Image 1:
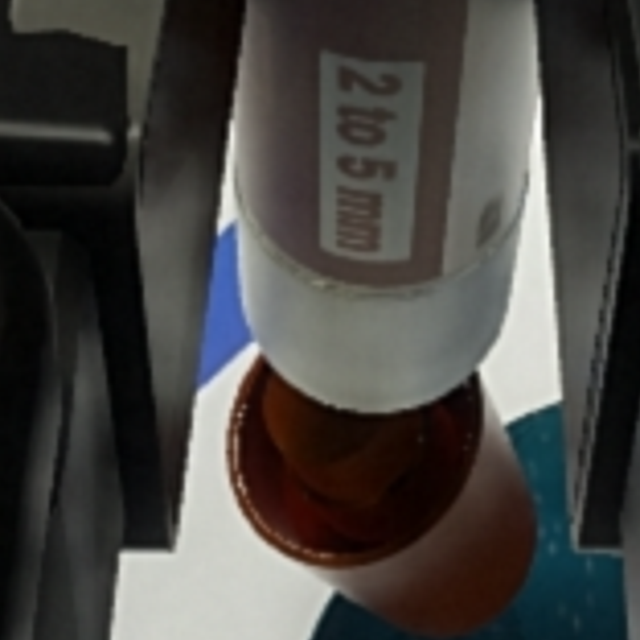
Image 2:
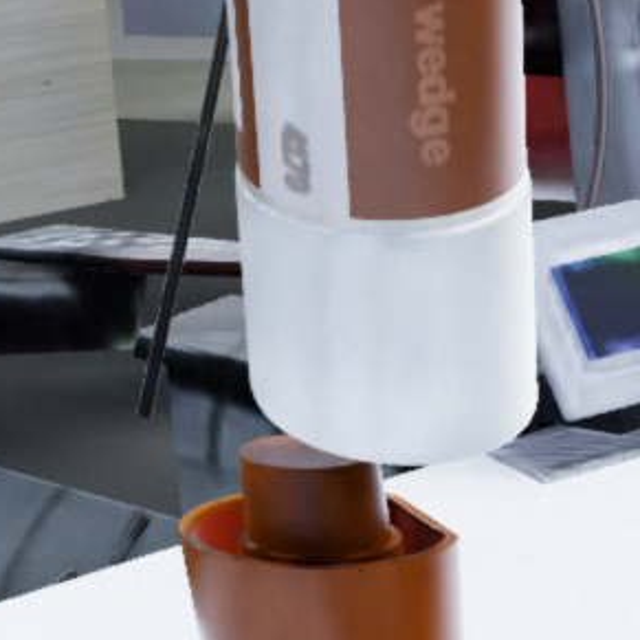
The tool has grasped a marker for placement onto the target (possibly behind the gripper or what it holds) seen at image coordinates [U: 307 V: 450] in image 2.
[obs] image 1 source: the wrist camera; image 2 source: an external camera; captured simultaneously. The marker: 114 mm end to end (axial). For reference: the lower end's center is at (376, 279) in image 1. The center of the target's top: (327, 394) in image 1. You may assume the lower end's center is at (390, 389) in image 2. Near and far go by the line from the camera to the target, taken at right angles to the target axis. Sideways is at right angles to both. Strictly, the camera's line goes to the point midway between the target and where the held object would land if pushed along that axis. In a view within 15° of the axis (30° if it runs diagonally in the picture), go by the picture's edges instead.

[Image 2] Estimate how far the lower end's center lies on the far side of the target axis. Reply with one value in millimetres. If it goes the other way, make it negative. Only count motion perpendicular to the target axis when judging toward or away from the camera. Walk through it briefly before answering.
Image 2: lower end at (390, 389), target at (307, 450)
Image 1: lower end at (376, 279), target at (327, 394)
Let g be the gap along the axis, d the offset away from image 2's camera, and s the offset to the right in image 2
s ≈ 5.8 mm
In image 2 it looks 3.8 mm out along the axis: 0.97 g + 0.26 d = 3.8
In image 1 it looks 7.0 mm across the axis (right is positive): -0.65 d + 0.76 s = 7.0
Solving: g = 5.0 mm, d = -4.0 mm
Answer: -4.0

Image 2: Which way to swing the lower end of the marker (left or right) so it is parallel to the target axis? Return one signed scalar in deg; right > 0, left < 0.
3

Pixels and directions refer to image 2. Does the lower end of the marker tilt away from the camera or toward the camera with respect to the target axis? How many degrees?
Away, 19 degrees

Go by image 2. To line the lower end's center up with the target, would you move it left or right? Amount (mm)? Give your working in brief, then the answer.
Lower end at (390, 389), target at (307, 450)
Gap along the axis ≈ 5.1 mm
Pushed straight on, it lands at (399, 465)
Its miss has a component of 90.1 px right
Scale that way ≈ 15.57 px/mm
Offset = 90.1 / 15.57 = 5.8 mm
Answer: Left, 5.8 mm
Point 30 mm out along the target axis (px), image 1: (151, 183)
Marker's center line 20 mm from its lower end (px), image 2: (376, 120)
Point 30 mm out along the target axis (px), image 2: (256, 23)
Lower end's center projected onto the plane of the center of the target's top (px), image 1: (399, 311)
